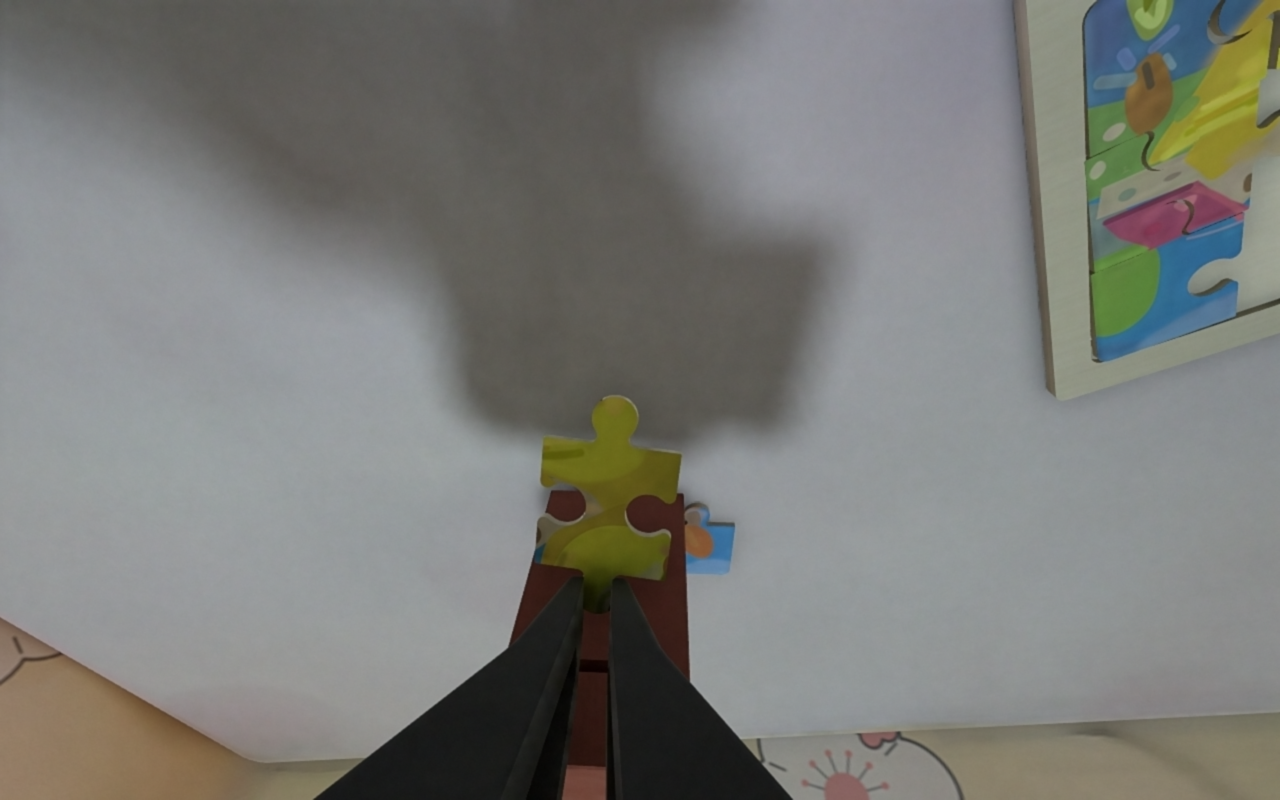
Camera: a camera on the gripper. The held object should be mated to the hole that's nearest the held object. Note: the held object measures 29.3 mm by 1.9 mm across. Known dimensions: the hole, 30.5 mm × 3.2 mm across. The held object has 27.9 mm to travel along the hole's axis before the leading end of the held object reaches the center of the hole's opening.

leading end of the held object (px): (595, 611)
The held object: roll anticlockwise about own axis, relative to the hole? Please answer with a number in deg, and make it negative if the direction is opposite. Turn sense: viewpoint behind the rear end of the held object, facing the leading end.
-3
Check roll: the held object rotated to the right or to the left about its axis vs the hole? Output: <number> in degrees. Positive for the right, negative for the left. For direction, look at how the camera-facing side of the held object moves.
-3
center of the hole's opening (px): (601, 666)
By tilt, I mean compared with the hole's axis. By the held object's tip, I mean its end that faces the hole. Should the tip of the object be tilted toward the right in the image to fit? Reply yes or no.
yes
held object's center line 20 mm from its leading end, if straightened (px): (589, 554)
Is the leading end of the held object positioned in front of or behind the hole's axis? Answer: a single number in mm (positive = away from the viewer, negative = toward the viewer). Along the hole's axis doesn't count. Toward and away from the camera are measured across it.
-2
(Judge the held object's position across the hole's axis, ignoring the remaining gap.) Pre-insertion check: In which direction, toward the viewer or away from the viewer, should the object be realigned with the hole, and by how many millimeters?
Away from the viewer, 2 mm
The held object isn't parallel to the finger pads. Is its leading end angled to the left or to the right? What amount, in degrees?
left, 3°
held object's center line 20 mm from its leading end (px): (604, 529)
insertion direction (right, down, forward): [0.02, 0.82, 0.57]
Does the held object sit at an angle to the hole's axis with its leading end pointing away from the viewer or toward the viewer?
toward
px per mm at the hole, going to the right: 3.9
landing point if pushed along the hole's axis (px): (603, 672)
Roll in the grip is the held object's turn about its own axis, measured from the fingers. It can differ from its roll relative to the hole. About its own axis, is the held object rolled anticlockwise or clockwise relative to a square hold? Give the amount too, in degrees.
clockwise, 5°
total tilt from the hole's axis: 24°
